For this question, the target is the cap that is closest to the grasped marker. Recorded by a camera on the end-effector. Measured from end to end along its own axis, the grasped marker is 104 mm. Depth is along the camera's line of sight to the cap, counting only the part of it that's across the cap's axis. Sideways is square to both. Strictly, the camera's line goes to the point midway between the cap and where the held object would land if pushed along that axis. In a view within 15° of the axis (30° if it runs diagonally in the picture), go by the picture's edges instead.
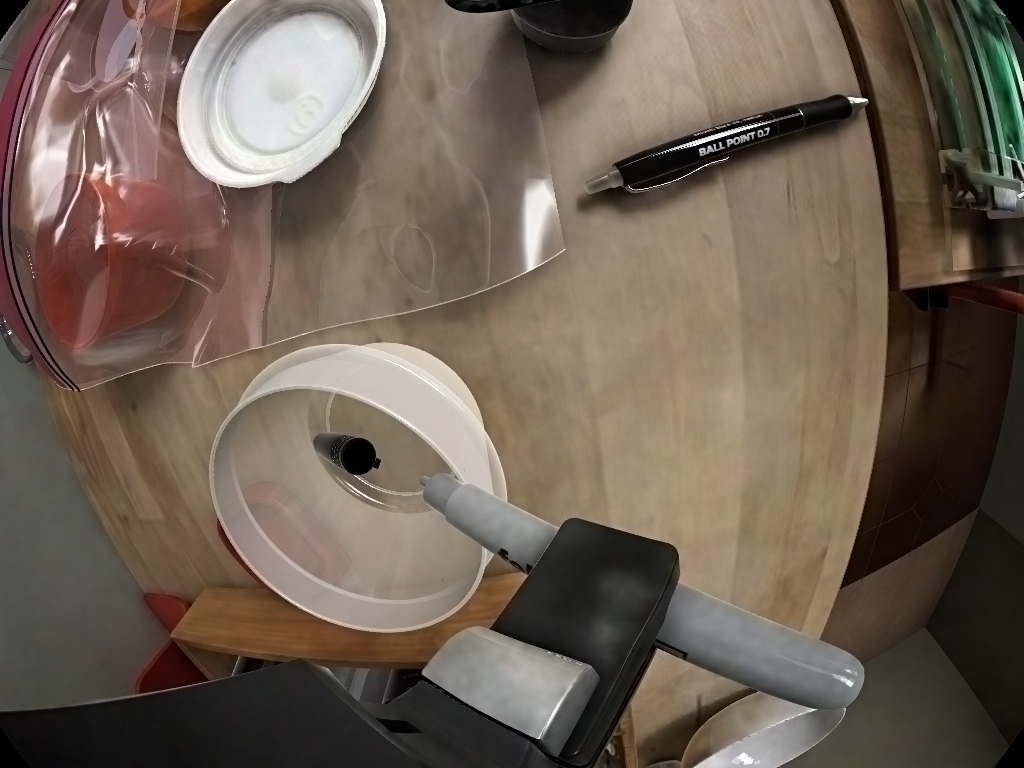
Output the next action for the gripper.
Swing the grasped marker's tail end 9 degrees toward the top of the picture and 12 degrees toward the viewer, pivoting on its leading end. Move the grasped marker 5.1 mm toward the viewer. Then slide it straight in.
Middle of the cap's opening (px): [359, 456]
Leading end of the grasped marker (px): [421, 479]
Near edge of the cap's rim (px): [344, 451]
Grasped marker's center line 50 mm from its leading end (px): [580, 571]
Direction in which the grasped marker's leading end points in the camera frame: [-0.72, -0.20, 0.67]
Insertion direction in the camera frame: [-0.64, 0.03, 0.77]
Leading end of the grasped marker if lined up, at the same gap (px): [405, 473]
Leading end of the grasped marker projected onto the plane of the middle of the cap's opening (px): [372, 462]
